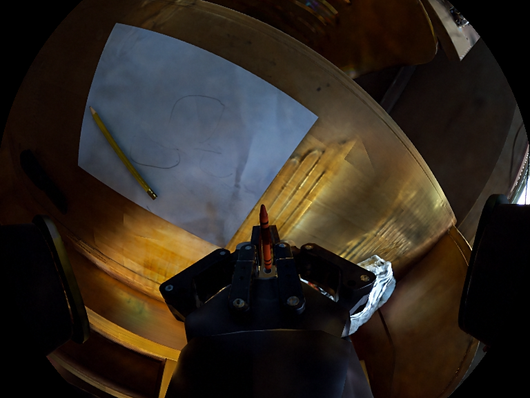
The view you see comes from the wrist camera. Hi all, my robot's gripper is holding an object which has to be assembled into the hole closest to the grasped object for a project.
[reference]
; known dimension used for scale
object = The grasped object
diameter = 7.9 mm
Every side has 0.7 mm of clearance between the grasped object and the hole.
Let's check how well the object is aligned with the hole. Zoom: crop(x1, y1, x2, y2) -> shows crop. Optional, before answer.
crop(220, 230, 320, 330)
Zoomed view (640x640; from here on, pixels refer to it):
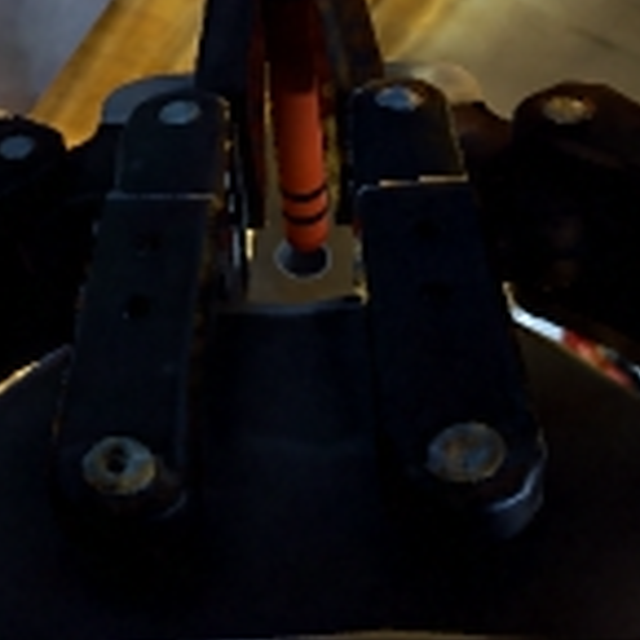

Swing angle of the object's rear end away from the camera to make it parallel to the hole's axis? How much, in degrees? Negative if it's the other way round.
3

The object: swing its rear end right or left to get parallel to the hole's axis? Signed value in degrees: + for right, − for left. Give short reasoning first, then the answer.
Leading end at (306, 235)
50 mm back along its center line: (288, 35)
If it were straight, that would be at (337, 28)
The difference has a component of 47.2 px left
At about 6.57 px/mm, that's 47.2 / 6.57 = 7.2 mm
Its rear end leans asin(7.2 / 50) = 8° that way, so its leading end points right
=> 8
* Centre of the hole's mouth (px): (303, 257)
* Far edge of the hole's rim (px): (306, 239)
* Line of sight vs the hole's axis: 39°
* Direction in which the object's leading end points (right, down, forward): [0.06, 0.85, 0.52]
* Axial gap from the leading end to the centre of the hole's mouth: 8.9 mm
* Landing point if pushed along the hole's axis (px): (302, 265)
